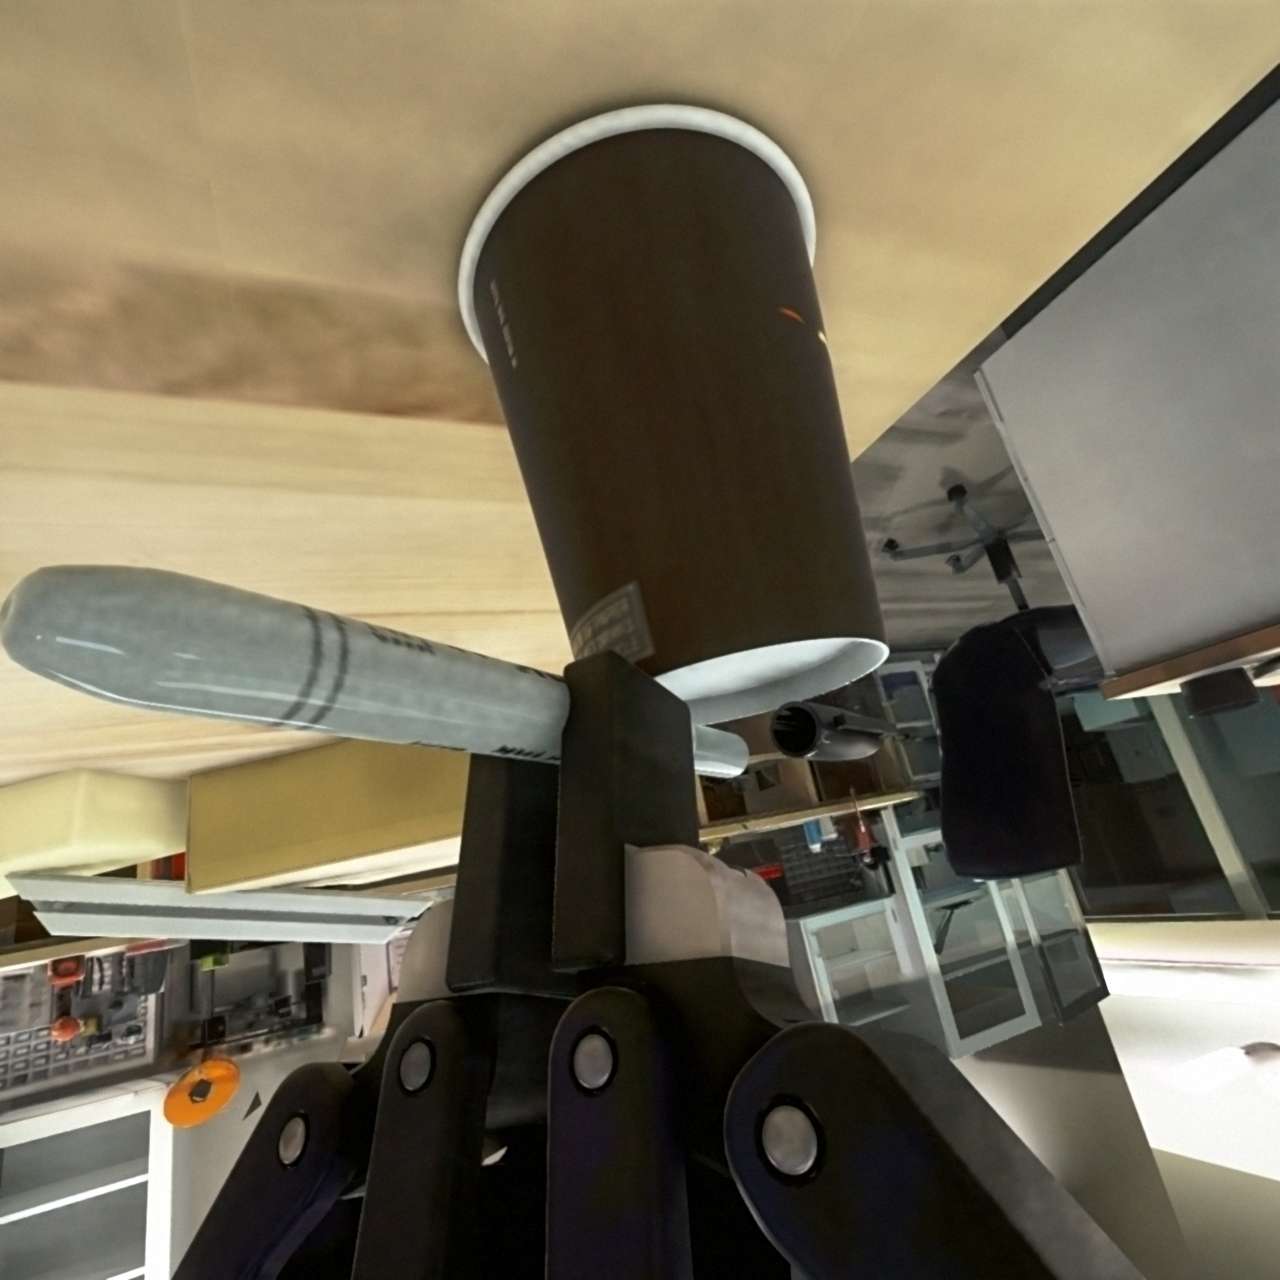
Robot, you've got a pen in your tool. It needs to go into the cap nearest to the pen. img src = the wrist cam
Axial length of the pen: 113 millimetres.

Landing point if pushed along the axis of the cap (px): (775, 757)
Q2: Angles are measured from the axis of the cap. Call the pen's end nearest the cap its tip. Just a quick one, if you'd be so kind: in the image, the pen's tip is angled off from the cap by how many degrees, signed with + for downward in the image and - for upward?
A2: +4°
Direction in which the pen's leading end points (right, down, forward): [0.52, 0.22, 0.82]
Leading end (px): (728, 755)
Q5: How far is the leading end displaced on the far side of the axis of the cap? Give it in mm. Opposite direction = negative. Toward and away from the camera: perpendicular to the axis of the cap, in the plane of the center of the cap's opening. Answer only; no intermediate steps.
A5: 4
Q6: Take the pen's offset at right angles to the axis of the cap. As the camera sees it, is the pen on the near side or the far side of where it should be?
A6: the far side
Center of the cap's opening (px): (794, 729)
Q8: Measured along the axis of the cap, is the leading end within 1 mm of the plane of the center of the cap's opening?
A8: No
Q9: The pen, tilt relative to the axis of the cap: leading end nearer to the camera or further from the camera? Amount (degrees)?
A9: 6° further
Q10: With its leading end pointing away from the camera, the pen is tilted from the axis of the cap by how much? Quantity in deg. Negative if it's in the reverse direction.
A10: 6
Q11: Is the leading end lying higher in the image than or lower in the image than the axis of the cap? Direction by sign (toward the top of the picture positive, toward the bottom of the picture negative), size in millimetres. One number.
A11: -7
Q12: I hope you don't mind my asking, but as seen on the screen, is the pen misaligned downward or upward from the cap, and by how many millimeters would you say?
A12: Downward, 7 mm
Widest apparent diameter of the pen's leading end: 45 px
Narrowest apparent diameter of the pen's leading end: 40 px
